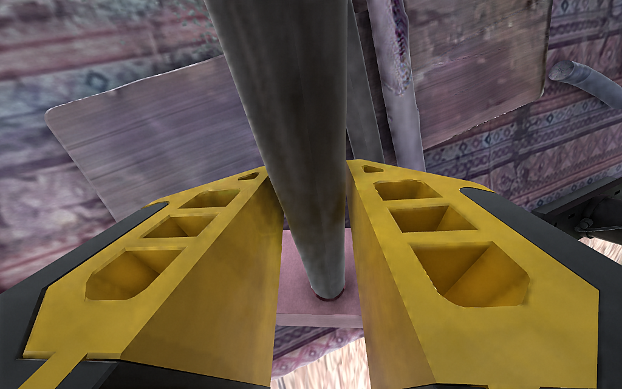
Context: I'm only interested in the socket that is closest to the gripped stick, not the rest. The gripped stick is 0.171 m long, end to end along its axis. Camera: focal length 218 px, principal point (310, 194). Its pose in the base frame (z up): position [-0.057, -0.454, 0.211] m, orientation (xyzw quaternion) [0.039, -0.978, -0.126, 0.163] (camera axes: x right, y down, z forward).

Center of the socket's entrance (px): (327, 283)
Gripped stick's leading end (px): (327, 280)
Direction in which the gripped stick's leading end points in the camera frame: [0.12, 0.63, 0.77]
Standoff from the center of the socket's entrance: 9 mm
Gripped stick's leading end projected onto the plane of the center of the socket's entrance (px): (328, 285)
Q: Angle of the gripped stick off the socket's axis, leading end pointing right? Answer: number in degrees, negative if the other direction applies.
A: -1
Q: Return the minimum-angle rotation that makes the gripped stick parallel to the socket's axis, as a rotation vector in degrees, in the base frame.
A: [3, 2, 0]
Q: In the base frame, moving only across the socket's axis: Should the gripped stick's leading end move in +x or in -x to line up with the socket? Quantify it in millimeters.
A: 0 mm
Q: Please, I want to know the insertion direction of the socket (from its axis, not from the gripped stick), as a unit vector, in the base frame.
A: [-0.40, 0.80, -0.45]
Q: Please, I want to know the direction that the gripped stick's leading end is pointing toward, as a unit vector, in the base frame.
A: [-0.38, 0.77, -0.51]
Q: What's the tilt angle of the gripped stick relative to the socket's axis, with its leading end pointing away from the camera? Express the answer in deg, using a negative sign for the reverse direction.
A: 3
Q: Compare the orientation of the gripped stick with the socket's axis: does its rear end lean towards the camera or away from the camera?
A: Towards
